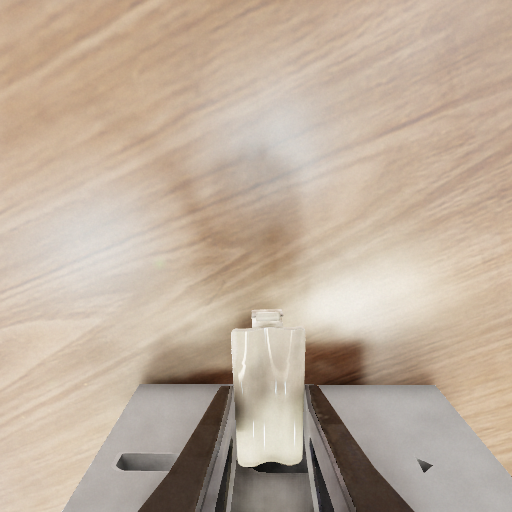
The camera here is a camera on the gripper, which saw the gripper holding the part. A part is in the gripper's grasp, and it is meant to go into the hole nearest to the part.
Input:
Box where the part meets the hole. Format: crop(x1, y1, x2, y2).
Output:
crop(120, 232, 400, 512)
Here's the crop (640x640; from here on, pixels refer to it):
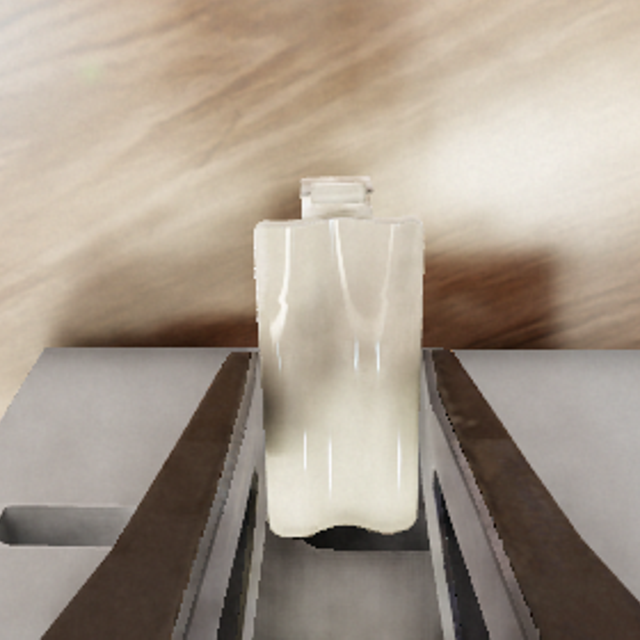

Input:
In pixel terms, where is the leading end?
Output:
(343, 532)

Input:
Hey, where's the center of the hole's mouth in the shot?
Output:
(378, 529)

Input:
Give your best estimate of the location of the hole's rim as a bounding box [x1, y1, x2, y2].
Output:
[299, 508, 458, 550]

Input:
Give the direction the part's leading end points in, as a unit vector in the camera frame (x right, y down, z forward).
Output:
[0.02, 0.97, 0.26]

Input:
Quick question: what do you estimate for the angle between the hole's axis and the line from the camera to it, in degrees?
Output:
37

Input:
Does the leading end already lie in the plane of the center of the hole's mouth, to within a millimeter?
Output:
no

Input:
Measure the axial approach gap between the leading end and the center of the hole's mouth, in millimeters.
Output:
3.3

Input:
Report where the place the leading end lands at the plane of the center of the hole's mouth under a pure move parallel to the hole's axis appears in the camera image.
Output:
(343, 547)

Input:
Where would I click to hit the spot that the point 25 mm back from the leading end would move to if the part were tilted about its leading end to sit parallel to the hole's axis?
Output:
(341, 407)

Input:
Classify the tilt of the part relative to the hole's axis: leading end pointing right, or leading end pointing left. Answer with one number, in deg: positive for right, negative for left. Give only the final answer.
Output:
0

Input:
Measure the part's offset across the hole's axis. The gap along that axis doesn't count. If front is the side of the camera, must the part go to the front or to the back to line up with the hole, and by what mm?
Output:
To the back, 3.3 mm.

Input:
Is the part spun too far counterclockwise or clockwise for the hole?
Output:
Counterclockwise

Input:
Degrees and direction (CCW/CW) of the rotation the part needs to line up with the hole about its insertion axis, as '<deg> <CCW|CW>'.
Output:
4 CW

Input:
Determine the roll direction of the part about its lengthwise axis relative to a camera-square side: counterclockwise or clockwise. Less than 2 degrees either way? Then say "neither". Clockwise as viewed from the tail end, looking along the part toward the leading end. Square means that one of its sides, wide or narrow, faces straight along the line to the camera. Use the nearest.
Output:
counterclockwise

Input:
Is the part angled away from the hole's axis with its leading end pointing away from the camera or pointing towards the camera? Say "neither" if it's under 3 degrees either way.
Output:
neither

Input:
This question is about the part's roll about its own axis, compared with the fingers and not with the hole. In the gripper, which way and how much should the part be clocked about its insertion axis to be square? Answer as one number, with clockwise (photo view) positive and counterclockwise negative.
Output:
3°

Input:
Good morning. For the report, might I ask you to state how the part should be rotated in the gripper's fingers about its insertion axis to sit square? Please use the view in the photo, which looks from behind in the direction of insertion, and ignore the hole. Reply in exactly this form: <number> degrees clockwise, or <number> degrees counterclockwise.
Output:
3 degrees clockwise
